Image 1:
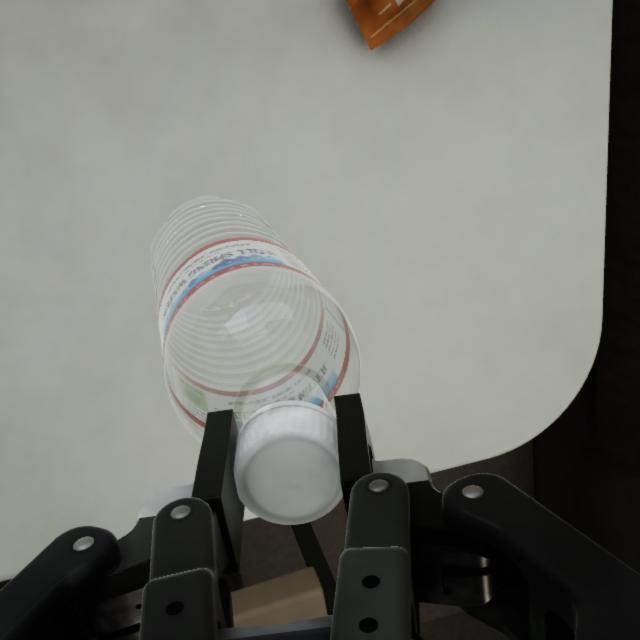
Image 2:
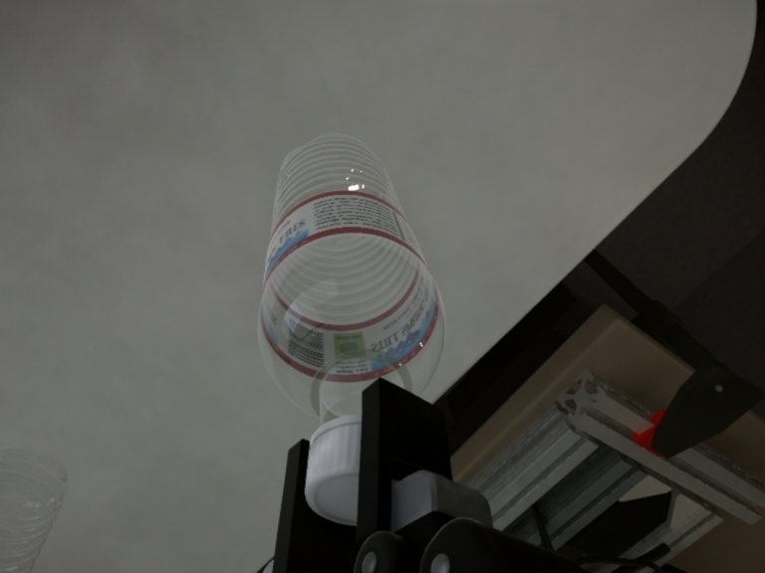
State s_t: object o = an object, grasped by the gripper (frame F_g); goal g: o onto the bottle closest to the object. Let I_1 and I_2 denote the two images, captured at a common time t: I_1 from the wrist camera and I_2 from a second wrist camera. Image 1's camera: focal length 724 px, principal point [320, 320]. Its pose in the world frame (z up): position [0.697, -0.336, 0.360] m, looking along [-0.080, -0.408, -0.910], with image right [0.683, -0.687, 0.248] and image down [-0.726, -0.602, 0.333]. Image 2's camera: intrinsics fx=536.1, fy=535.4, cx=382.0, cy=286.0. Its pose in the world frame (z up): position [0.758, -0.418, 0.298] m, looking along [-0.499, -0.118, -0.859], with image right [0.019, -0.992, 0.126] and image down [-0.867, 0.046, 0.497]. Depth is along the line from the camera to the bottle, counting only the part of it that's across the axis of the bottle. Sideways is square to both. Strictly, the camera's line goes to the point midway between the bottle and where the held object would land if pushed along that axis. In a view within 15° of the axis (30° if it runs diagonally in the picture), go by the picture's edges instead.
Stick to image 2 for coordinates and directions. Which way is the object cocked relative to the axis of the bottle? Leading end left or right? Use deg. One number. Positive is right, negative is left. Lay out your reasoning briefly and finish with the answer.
Leading end at [364, 447]
10 mm back along its center line: [362, 483]
If it were straight, that would be at [368, 478]
The difference has a component of 6.2 px left
At about 4.12 px/mm, that's 6.2 / 4.12 = 1.5 mm
Its rear end leans asin(1.5 / 10) = 9° that way, so its leading end points right
Answer: 9

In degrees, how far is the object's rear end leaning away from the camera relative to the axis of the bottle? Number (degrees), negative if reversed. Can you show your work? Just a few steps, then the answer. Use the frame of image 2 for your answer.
Leading end at [364, 447]
10 mm back along its center line: [362, 483]
If it were straight, that would be at [368, 478]
The difference has a component of 4.8 px farther from the camera
At about 2.79 px/mm, that's 4.8 / 2.79 = 1.7 mm
Its rear end leans asin(1.7 / 10) = 10° that way, so its leading end points closer to the camera
Answer: 10

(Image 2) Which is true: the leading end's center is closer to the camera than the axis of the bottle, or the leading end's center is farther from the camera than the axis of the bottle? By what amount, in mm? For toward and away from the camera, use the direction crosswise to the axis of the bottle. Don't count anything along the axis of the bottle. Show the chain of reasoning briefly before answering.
Image 2: leading end at [364, 447], bottle at [362, 393]
Image 1: leading end at [291, 447], bottle at [285, 413]
Let g be the gap along the axis, d the offset away from image 2's camera, and s the offset to the right in image 2
s ≈ -1.4 mm
In image 2 it looks 13.5 mm out along the axis: 0.66 g + 0.75 d = 13.5
In image 1 it looks -2.3 mm across the axis (right is positive): -0.87 d + 0.5 s = -2.3
Solving: g = 18.4 mm, d = 1.8 mm
Answer: Farther, 1.8 mm

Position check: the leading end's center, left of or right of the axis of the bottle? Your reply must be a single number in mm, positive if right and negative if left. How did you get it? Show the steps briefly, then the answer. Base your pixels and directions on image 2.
Leading end at [364, 447], bottle at [362, 393]
Gap along the axis ≈ 18.3 mm
Pushed straight on, it lands at [358, 399]
Its miss has a component of 4.8 px left
Scale that way ≈ 3.49 px/mm
Offset = 4.8 / 3.49 = 1.4 mm
Answer: -1.4
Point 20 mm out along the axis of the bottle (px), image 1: [301, 448]
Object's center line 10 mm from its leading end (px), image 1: [290, 469]
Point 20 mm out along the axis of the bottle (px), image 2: [369, 446]
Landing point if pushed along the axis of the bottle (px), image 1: [277, 415]
